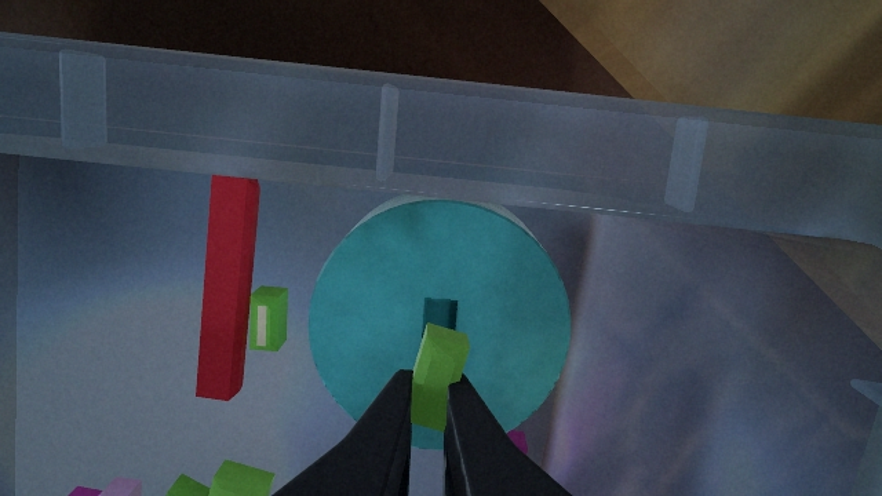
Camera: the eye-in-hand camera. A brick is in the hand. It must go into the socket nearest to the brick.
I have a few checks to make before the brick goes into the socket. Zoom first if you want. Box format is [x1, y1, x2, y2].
[340, 220, 550, 430]
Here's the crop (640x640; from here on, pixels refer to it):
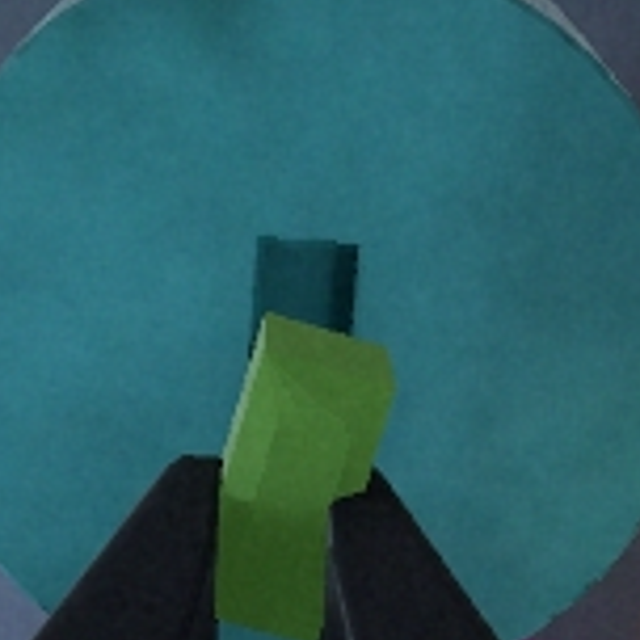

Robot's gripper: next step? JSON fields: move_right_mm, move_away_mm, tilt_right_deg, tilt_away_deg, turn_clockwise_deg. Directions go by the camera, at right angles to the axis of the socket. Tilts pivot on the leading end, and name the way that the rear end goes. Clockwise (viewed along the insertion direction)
{"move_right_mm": 0.4, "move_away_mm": 4.9, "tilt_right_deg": -1, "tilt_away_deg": 6, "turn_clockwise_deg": -12}

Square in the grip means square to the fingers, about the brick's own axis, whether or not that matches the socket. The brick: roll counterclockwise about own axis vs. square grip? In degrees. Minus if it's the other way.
-14.4
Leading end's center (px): [290, 450]
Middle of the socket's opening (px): [301, 338]
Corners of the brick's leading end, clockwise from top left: [265, 311], [387, 347], [314, 585], [193, 551]
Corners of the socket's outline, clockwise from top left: [256, 236], [362, 244], [345, 437], [242, 429]
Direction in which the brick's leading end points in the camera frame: [-0.01, -0.10, 0.99]
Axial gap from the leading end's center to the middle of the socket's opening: 3.53 cm
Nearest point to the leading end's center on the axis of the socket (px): [292, 523]
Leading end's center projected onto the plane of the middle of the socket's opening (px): [299, 280]
